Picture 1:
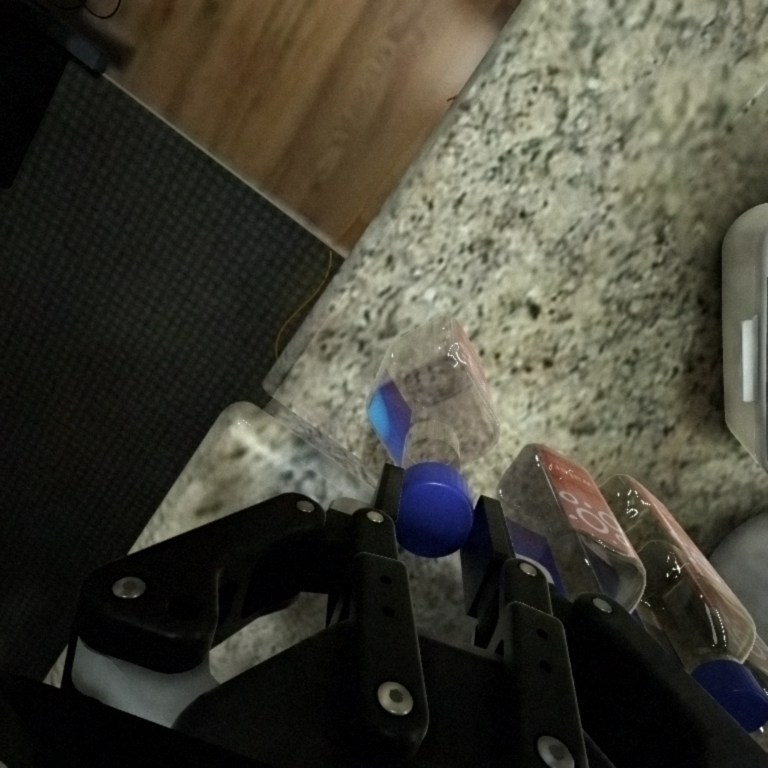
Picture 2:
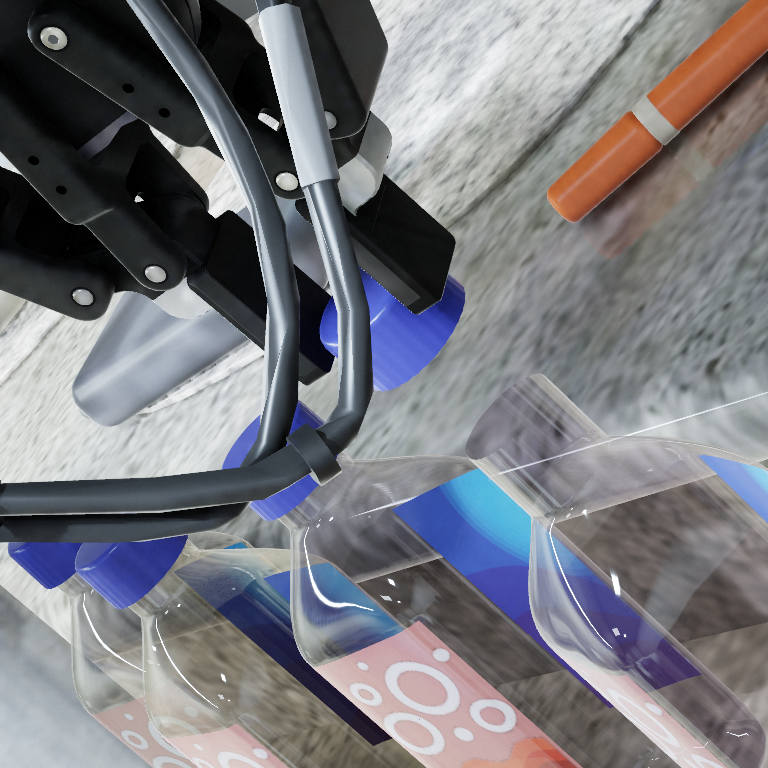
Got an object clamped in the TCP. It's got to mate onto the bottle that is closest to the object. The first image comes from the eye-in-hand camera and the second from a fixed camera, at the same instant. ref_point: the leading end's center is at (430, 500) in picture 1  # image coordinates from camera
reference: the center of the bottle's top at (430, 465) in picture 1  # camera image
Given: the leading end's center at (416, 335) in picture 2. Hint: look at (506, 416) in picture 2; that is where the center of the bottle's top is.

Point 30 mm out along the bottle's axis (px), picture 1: (429, 502)
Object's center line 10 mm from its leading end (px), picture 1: (430, 512)
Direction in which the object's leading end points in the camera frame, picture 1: [0.09, -0.20, 0.98]
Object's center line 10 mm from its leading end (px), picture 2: (384, 309)
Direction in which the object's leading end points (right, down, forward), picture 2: [0.71, 0.58, 0.40]
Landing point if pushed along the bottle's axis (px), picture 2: (504, 418)
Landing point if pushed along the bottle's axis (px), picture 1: (432, 464)
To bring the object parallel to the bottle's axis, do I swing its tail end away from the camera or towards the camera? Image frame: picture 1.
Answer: Away
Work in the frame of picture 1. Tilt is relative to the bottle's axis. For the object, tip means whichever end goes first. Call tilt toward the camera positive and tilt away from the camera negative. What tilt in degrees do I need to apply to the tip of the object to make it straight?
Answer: +7°
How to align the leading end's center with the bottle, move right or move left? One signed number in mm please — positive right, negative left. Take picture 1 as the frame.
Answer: -1
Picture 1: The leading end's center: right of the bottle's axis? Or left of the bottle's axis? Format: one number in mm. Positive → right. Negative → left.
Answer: 1
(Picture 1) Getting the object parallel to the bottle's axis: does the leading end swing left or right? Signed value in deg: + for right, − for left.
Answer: 1
